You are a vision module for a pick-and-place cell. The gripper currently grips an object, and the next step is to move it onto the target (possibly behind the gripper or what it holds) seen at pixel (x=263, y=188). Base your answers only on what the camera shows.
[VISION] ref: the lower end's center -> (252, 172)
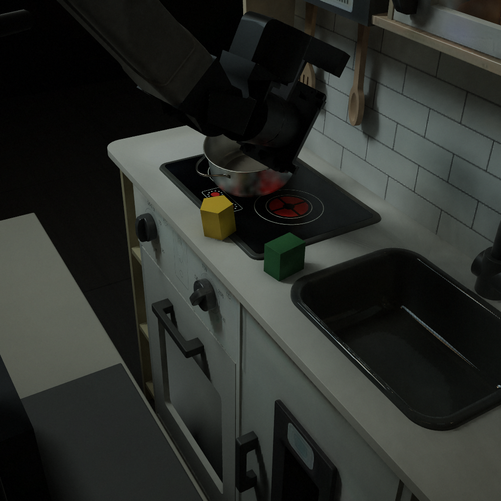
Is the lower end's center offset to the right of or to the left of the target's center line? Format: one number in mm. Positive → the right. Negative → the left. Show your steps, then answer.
Lower end at (252, 172), target at (263, 188)
Gap along the axis ≈ 20.8 mm
Pushed straight on, it lands at (252, 186)
Its miss has a component of 10.7 px to the left
Scale that way ≈ 0.73 px/mm
Offset = 10.7 / 0.73 = 14.7 mm
Answer: -14.7

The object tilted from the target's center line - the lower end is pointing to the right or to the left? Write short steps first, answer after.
Lower end at (252, 172)
20 mm back along its center line: (251, 161)
If it were straight, that would be at (253, 159)
The difference has a component of 1.4 px to the left
At about 0.75 px/mm, that's 1.4 / 0.75 = 1.9 mm
Its upper end leans asin(1.9 / 20) = 5° that way, so its lower end points to the right
Answer: right

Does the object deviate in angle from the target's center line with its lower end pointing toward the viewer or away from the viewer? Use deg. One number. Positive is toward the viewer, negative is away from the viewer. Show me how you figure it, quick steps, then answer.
If it were straight, the object would be seen about 63° from end-on
It's seen about 51° from end-on
Its upper end leans 63 - 51 = 12° toward the viewer, so its lower end points away from the viewer
Answer: -12

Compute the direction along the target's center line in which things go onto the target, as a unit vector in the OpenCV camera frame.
[-0.01, 0.83, 0.56]

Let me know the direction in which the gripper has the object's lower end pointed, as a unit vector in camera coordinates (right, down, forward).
[0.09, 0.69, 0.72]

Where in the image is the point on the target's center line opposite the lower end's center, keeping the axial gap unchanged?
(263, 175)
